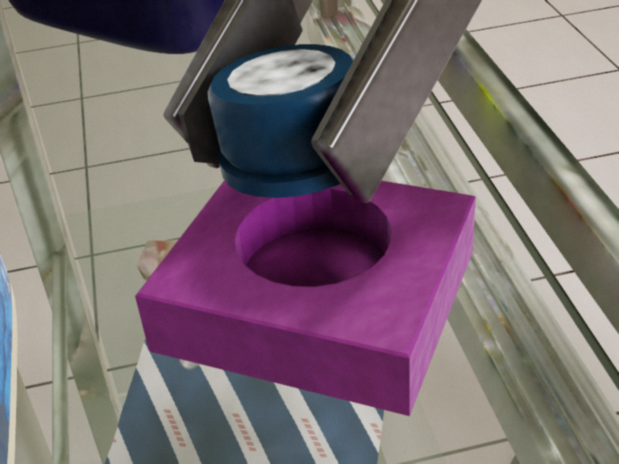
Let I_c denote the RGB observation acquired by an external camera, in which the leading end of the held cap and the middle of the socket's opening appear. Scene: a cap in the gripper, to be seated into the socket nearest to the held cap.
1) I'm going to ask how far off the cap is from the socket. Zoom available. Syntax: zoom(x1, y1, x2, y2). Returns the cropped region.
zoom(180, 60, 520, 400)
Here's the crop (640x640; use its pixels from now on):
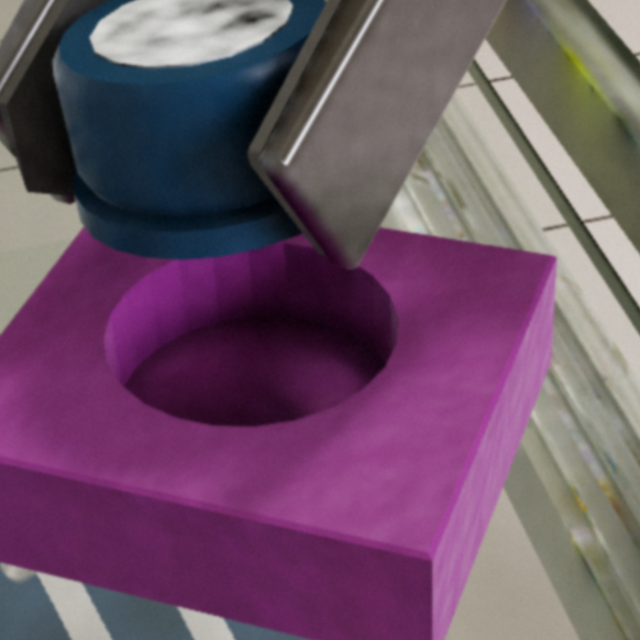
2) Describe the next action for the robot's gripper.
Tilt the cap's tail end 5 degrees to the right and 6 degrees toward the viewer, pivoting on its lower end. Shift the cap 2 mm to the right and 5 mm toward the viewer. Then slide it straight in.
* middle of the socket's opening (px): [250, 328]
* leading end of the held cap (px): [221, 183]
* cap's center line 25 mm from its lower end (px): [190, 22]
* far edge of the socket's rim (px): [242, 242]
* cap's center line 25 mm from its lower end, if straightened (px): [207, 28]
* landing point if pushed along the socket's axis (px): [233, 309]
